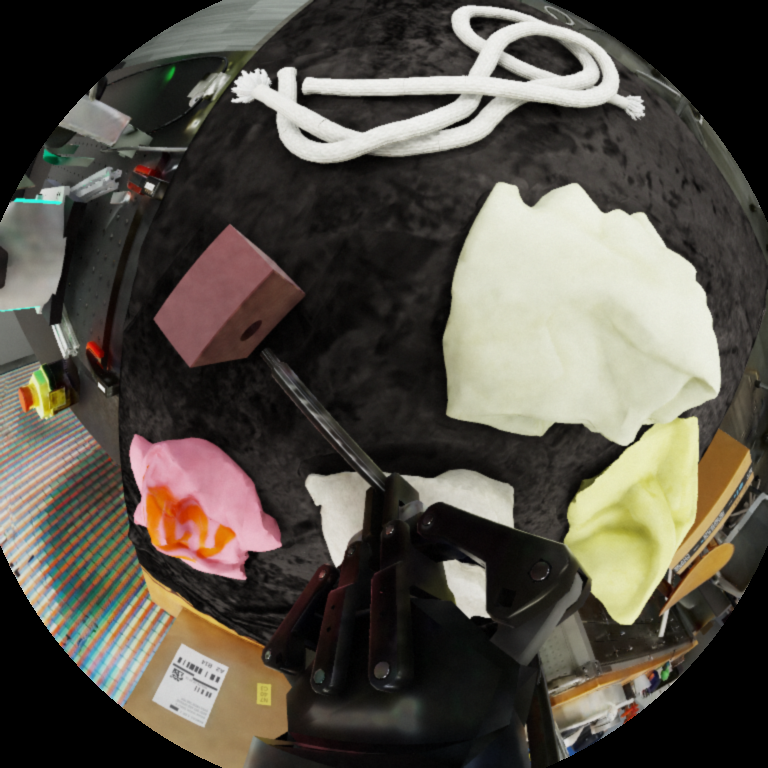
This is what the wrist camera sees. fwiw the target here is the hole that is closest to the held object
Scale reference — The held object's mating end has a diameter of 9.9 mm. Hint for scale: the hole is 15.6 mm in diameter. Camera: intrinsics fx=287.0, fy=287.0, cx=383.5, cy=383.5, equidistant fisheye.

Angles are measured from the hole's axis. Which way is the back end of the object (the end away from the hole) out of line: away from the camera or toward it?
Toward it
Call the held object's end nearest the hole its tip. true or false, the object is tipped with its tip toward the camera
false
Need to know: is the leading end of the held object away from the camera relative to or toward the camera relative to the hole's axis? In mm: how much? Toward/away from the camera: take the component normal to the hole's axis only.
away, 2 mm
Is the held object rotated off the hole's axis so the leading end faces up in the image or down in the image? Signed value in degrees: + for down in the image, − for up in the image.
-4
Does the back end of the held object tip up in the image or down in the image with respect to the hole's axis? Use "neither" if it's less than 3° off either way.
down
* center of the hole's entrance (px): [251, 330]
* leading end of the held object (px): [264, 351]
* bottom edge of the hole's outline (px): [240, 341]
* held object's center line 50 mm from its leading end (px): [325, 423]
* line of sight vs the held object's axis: 71°
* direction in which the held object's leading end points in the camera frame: [-0.66, -0.75, -0.03]
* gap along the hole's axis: 13 mm
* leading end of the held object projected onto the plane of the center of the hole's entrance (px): [248, 334]
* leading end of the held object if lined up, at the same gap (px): [267, 348]
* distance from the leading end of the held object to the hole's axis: 3 mm
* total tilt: 7°
